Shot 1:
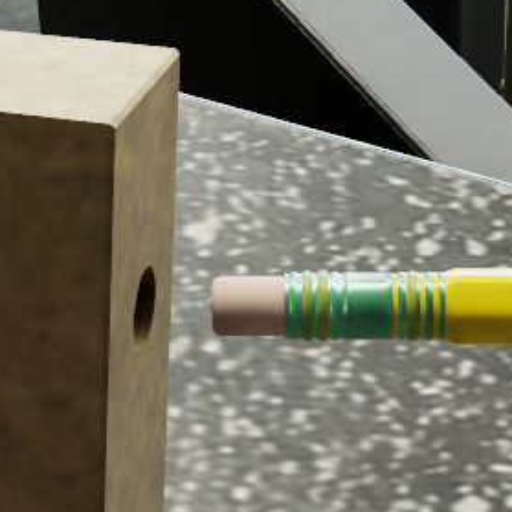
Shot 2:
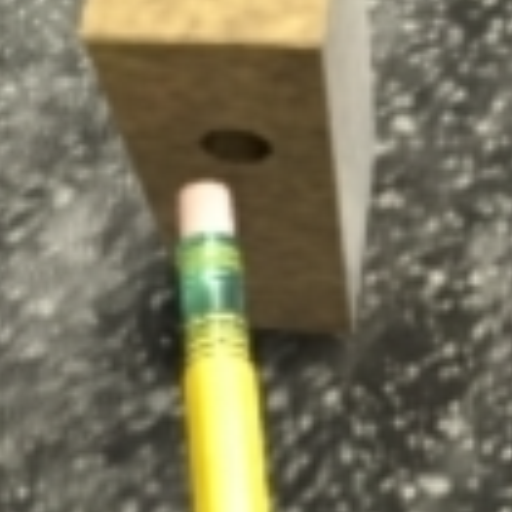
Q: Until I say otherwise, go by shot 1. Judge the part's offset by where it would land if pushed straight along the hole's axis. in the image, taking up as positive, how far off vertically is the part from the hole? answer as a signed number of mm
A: +1 mm
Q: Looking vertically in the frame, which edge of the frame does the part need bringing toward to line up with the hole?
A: The bottom edge
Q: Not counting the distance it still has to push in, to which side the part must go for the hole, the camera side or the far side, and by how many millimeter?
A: To the far side, 3 mm.
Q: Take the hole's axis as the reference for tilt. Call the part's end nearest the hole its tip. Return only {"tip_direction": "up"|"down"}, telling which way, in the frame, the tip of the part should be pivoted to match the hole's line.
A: {"tip_direction": "up"}
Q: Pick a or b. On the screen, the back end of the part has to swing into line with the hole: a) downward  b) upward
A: a
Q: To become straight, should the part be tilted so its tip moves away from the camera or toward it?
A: It should be tilted so its tip moves away from the camera.
